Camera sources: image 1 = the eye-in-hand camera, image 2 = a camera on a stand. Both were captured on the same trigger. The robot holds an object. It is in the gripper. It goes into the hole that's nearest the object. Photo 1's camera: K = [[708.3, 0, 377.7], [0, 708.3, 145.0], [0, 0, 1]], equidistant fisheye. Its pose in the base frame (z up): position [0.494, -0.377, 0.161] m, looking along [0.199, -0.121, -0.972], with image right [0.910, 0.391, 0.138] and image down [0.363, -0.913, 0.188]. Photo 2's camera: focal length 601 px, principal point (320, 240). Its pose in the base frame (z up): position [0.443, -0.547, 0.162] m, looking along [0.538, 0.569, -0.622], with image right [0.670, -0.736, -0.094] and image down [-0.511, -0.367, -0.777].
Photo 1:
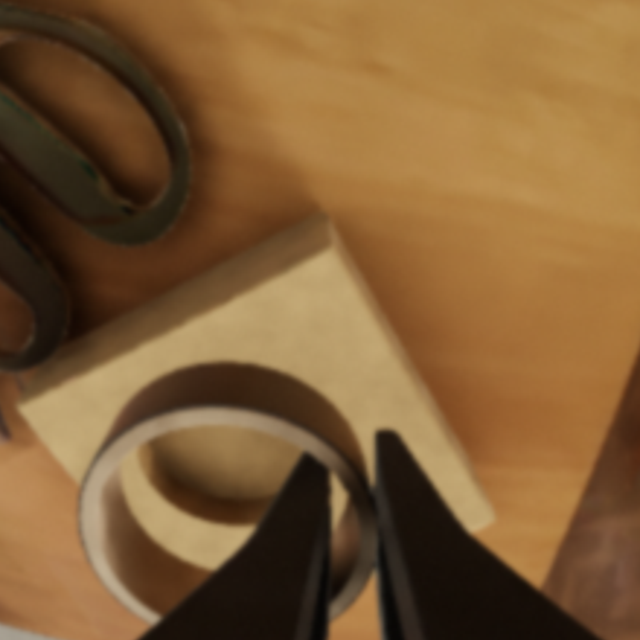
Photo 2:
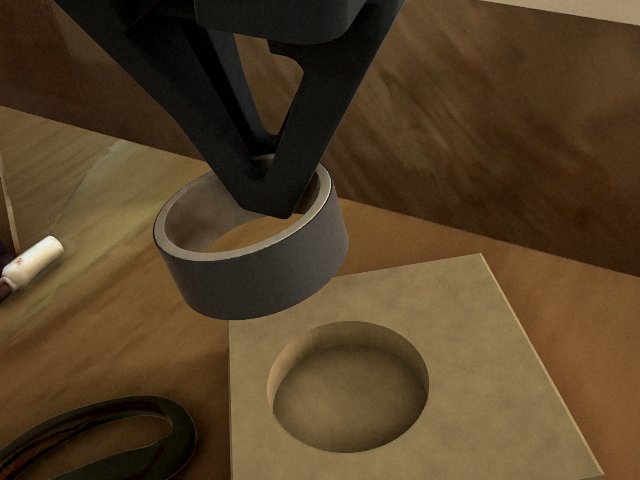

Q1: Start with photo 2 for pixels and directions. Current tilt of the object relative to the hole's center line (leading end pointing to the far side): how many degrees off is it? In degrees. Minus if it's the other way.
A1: -3.4

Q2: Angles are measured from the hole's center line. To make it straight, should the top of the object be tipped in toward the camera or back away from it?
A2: It should be tipped 3.4 degrees in toward the camera.

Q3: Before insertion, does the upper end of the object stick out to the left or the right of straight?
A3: left

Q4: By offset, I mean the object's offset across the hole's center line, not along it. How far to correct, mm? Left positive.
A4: -17.1 mm

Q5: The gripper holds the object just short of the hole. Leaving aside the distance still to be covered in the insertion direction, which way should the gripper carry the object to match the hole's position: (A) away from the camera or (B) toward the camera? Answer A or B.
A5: B
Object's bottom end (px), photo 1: (233, 482)
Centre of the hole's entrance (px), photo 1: (233, 453)
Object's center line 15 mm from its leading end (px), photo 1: (228, 530)
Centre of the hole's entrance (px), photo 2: (347, 380)
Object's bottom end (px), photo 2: (263, 258)
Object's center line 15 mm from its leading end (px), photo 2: (245, 211)
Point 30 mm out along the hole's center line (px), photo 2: (339, 303)
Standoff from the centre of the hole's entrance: 38.0 mm
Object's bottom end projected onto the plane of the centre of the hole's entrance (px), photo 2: (283, 356)
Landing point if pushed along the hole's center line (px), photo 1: (241, 374)
